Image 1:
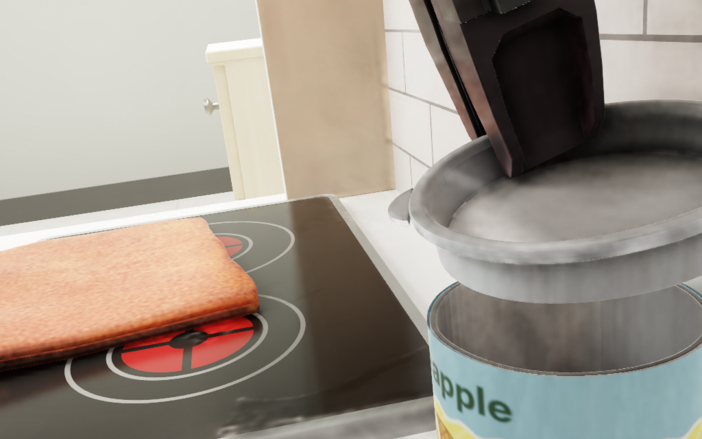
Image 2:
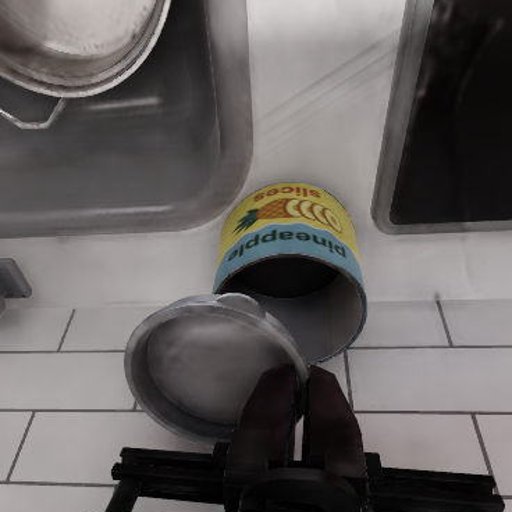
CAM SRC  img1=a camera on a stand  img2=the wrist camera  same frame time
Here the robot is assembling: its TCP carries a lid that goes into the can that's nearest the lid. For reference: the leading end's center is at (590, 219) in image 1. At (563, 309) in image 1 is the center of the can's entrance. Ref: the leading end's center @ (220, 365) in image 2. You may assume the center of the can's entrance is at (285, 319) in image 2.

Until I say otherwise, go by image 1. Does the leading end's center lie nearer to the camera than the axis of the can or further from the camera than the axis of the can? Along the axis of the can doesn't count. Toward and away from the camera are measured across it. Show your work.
Image 1: leading end at (590, 219), can at (563, 309)
Image 2: leading end at (220, 365), can at (285, 319)
Let g be the gap along the axis, d the offset away from image 1's camera, and s the offset to the right in image 1
s ≈ 5.8 mm
In image 1 it looks 17.0 mm out along the axis: 0.91 g + 0.41 d - 0.01 s = 17.0
In image 2 it looks -23.4 mm across the axis (right is positive): 0.89 d - 0.45 s = -23.4
Solving: g = 29.3 mm, d = -23.4 mm
Answer: Nearer

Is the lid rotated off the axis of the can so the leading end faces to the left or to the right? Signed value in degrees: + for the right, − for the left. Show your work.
Leading end at (590, 219)
10 mm back along its center line: (582, 172)
If it were straight, that would be at (589, 169)
The difference has a component of 7.4 px to the left
At about 5.64 px/mm, that's 7.4 / 5.64 = 1.3 mm
Its tail end leans asin(1.3 / 10) = 7° that way, so its leading end points to the right
Answer: 7

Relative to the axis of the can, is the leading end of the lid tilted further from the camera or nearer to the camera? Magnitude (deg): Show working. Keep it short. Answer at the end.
If it were straight, the lid would be seen about 72° from end-on
It's seen about 63° from end-on
Its tail end leans 72 - 63 = 9° nearer to the camera, so its leading end points further from the camera
Answer: 9° further

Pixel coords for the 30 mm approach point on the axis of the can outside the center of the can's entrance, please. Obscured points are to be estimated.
(560, 186)

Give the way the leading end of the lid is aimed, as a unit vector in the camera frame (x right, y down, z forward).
[0.28, 0.88, 0.38]

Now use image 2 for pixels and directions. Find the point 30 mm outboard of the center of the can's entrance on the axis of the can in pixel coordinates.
(285, 376)

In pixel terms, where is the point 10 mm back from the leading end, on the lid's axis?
(215, 383)

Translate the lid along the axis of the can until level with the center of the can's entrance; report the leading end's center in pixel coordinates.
(227, 310)

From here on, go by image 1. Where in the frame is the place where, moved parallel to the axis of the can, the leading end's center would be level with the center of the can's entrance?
(592, 357)

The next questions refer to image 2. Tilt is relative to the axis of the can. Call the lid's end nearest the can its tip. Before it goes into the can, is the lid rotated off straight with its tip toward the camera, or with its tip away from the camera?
It's rotated with its tip away from the camera.

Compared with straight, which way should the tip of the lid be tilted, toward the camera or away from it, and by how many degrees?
Toward the camera, 10°

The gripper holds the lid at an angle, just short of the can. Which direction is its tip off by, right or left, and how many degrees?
Right, 6 degrees

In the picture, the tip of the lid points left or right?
right
